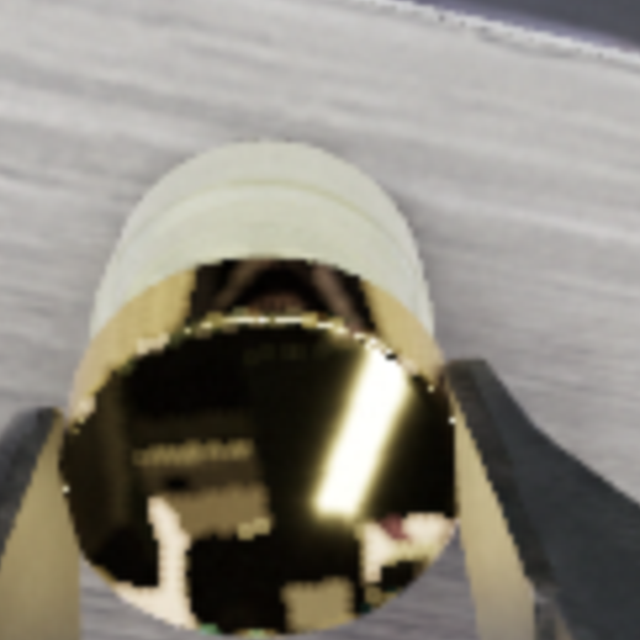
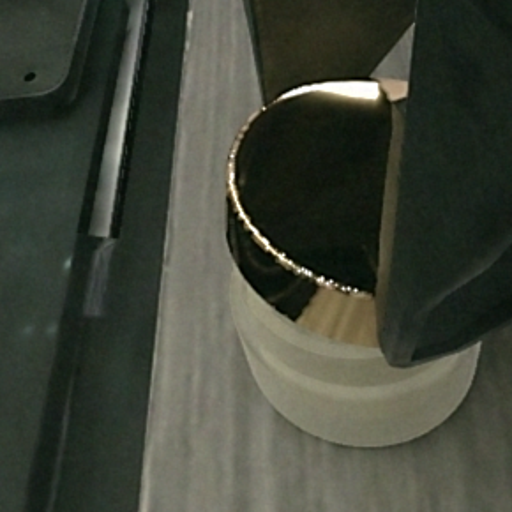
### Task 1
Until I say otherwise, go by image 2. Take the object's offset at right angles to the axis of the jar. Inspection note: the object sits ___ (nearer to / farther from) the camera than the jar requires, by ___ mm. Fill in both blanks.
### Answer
Farther from, 1.5 mm
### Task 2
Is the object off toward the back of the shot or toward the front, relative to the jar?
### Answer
Toward the back
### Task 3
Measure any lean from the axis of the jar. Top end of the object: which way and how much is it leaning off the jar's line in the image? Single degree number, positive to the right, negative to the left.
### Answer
10°
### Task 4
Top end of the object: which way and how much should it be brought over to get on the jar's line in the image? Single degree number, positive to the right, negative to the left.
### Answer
-10°
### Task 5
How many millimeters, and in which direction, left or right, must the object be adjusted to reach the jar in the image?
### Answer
3.4 mm, left
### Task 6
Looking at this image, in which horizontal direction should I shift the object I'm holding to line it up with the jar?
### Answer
To the left.
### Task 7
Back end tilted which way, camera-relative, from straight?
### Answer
Away from the camera.
